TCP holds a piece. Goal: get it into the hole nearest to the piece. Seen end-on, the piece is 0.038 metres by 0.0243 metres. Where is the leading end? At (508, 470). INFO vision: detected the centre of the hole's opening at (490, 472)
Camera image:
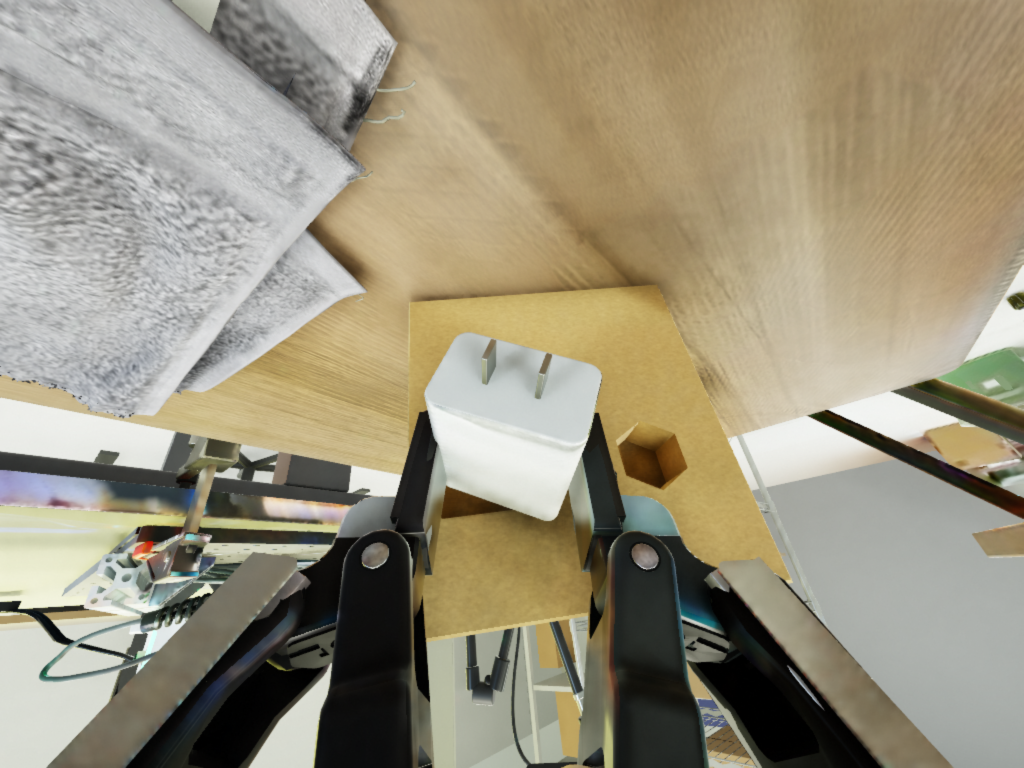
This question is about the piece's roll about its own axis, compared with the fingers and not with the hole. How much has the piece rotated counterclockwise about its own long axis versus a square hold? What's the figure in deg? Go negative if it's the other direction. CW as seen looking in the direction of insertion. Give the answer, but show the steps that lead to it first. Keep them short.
Across its leading end, its midline runs from (455, 453) to (563, 489)
Square in the fingers, that would run from (450, 469) to (565, 471)
So it's rolled about 18° clockwise
Final answer: -18
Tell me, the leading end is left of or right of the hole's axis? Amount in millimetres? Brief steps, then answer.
Leading end at (508, 470), hole at (490, 472)
Gap along the axis ≈ 4.6 mm
Pushed straight in, it lands at (507, 474)
Its miss has a component of 17.3 px right
Scale that way ≈ 2.94 px/mm
Offset = 17.3 / 2.94 = 5.9 mm
Final answer: Right, 5.9 mm
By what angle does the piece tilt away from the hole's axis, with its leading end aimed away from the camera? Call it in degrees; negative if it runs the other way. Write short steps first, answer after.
Leading end at (508, 470)
50 mm back along its center line: (514, 376)
If it were straight, that would be at (515, 398)
The difference has a component of 23.3 px away from the camera
At about 3.98 px/mm, that's 23.3 / 3.98 = 5.9 mm
Its tail end leans asin(5.9 / 50) = 7° that way, so its leading end points towards the camera
Final answer: -7
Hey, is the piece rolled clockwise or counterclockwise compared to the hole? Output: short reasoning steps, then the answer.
Across its leading end, its midline runs from (455, 453) to (563, 489)
Matched to the hole, that would run from (450, 477) to (564, 464)
So it's rolled about 27° clockwise
Final answer: Clockwise
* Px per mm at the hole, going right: 2.9
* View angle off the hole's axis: 17°
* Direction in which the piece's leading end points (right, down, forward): [-0.03, 0.61, 0.79]
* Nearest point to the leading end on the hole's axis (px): (490, 468)
